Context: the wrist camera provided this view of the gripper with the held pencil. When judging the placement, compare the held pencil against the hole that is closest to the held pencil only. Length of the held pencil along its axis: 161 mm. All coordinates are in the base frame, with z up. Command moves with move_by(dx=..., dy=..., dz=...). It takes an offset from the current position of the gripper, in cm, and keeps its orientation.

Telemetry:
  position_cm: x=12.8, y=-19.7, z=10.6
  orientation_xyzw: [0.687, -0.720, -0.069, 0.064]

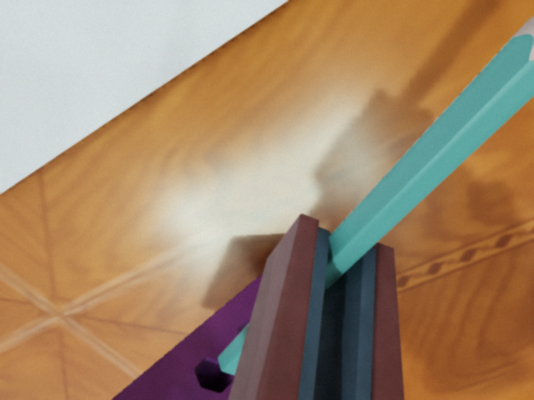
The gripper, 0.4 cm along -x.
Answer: move_by(dx=-0.4, dy=0.0, dz=0.0)
